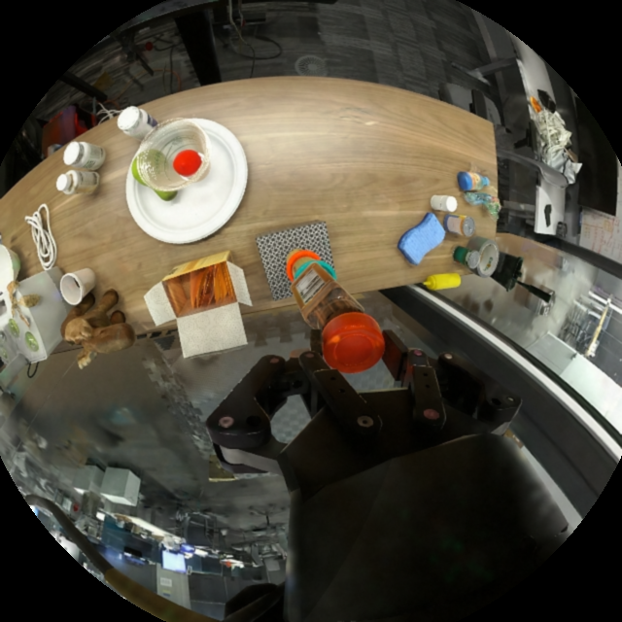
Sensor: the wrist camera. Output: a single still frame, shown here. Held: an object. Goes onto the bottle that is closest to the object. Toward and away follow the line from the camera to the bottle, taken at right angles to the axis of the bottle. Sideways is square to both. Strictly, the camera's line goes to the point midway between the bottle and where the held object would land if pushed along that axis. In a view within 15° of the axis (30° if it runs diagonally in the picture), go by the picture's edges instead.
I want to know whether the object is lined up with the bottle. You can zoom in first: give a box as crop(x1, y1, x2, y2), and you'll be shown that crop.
crop(290, 280, 390, 380)
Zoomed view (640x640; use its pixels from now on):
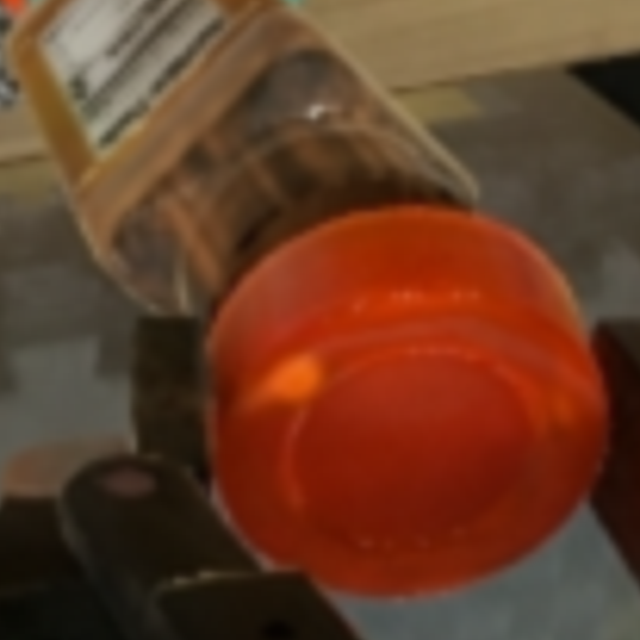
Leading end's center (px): [395, 372]
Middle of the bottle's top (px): [353, 308]
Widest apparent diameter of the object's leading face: 382 px
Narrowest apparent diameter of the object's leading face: 304 px
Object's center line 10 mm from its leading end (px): [408, 427]
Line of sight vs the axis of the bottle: 37°
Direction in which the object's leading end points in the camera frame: [0.00, -0.51, 0.86]
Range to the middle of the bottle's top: 18.5 cm
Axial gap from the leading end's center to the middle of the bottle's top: 14 mm
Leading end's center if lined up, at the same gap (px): [396, 368]
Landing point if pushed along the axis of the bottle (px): [351, 312]
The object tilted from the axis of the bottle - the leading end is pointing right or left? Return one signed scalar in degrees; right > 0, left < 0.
13
